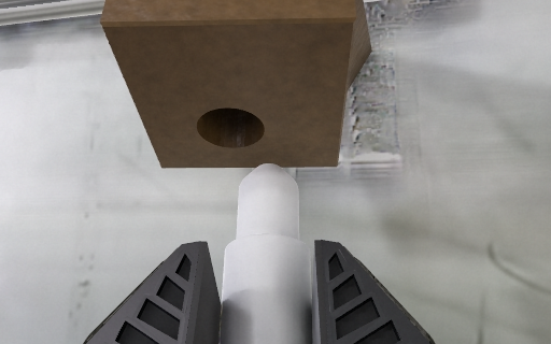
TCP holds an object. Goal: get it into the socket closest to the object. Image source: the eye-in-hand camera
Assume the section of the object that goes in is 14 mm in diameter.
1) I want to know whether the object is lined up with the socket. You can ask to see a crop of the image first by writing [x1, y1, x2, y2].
[70, 0, 390, 320]
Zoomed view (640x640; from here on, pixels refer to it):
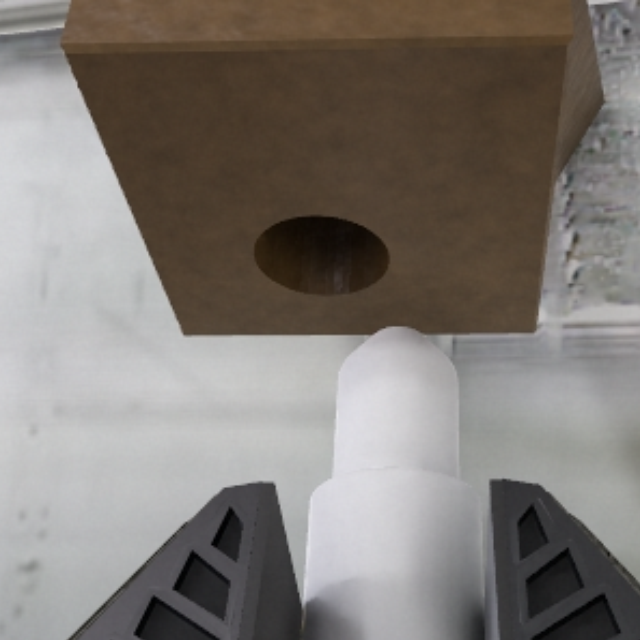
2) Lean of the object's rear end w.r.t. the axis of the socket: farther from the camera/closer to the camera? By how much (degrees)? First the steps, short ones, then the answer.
Leading end at (398,339)
30 mm back along its center line: (394,580)
If it were straight, that would be at (393,582)
The difference has a component of 1.8 px closer to the camera
At about 3.11 px/mm, that's 1.8 / 3.11 = 0.6 mm
Its rear end leans asin(0.6 / 30) = 1° that way, so its leading end points farther from the camera
Answer: 1 deg closer
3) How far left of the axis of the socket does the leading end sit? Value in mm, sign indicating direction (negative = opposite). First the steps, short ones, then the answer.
Leading end at (398,339), socket at (321,257)
Gap along the axis ≈ 8.2 mm
Pushed straight in, it lands at (400,282)
Its miss has a component of 79.4 px right
Scale that way ≈ 8.22 px/mm
Offset = 79.4 / 8.22 = 9.7 mm
Answer: -9.7
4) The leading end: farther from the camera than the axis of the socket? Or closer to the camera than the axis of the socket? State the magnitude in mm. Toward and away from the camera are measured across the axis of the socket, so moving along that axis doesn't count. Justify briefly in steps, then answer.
Leading end at (398,339), socket at (321,257)
Gap along the axis ≈ 8.2 mm
Pushed straight in, it lands at (400,282)
Its miss has a component of 21.0 px farther from the camera
Scale that way ≈ 4.72 px/mm
Offset = 21.0 / 4.72 = 4.4 mm
Answer: 4.4 mm farther
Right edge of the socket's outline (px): (389,261)
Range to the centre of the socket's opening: 12.6 cm
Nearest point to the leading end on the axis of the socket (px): (317,315)
